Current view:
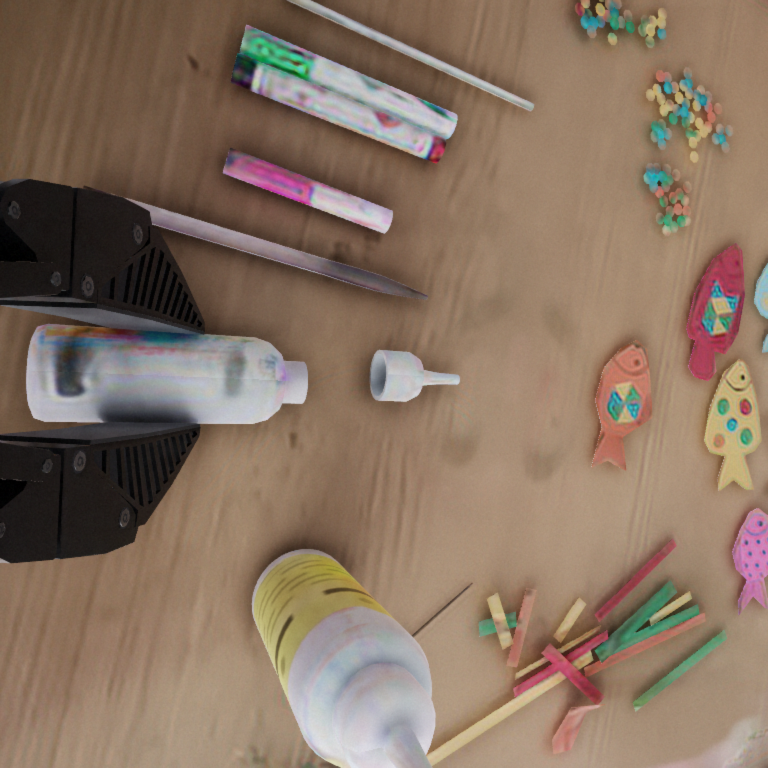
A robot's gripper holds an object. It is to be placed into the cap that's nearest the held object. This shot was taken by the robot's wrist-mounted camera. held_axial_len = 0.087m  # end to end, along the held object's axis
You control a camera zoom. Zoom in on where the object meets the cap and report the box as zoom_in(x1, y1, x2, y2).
zoom_in(110, 250, 390, 530)
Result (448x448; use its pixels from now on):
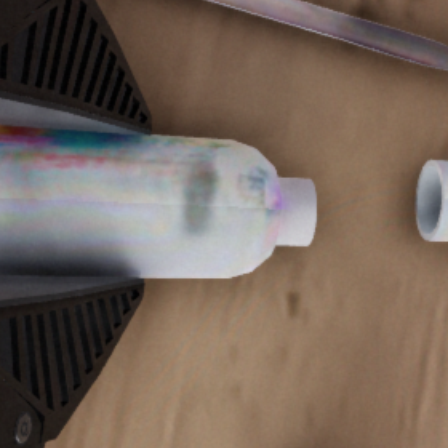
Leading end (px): (307, 212)
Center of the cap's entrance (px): (429, 200)
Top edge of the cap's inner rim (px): (431, 165)
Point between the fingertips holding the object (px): (85, 204)
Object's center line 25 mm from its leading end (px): (197, 208)
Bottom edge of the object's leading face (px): (306, 245)
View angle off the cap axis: 69°
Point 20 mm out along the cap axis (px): (350, 195)
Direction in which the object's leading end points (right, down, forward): [0.92, 0.04, 0.38]
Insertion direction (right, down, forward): [0.93, 0.05, 0.36]
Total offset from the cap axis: 4.9 mm
